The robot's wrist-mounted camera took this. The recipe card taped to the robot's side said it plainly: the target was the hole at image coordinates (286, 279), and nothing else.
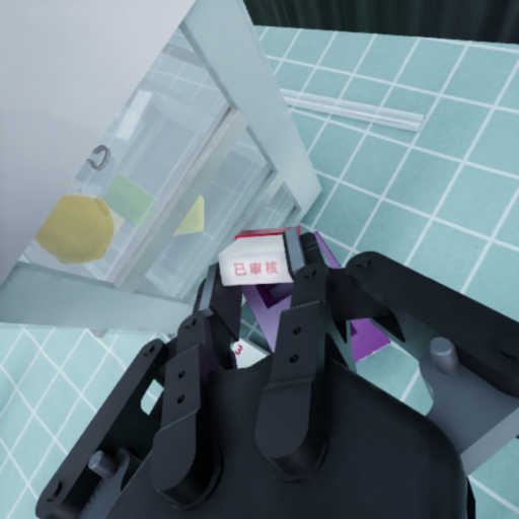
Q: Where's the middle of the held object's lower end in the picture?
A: (272, 242)
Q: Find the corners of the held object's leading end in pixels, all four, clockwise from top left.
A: (241, 230), (300, 225), (302, 253), (244, 257)
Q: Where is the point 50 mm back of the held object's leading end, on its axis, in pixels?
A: (260, 260)
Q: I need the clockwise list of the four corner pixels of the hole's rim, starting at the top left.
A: (253, 283), (305, 249), (321, 275), (267, 309)
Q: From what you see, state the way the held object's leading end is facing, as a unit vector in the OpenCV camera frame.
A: [0.15, -0.23, 0.96]
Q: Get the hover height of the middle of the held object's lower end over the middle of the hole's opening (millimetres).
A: 8 mm
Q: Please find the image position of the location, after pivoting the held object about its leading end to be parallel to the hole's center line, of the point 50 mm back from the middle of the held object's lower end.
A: (239, 212)
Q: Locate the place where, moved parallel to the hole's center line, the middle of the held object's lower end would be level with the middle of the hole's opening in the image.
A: (276, 245)
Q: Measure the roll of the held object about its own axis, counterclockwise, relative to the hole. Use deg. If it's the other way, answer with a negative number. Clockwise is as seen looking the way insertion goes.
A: -30
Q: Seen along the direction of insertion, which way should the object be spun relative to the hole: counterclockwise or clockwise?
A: It should be spun counterclockwise.
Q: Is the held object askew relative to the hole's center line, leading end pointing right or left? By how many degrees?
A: left, 10°
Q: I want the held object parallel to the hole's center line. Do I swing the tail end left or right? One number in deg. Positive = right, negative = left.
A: -10
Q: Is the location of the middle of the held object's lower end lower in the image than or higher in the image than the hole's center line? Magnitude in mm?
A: higher, 23 mm
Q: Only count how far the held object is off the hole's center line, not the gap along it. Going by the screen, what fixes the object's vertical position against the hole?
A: Bring it lower
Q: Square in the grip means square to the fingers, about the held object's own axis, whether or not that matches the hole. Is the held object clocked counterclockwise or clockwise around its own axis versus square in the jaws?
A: clockwise
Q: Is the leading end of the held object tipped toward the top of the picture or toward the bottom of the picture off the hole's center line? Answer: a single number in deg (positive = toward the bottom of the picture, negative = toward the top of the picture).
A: -28
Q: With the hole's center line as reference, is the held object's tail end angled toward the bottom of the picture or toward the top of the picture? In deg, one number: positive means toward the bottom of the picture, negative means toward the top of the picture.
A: +28
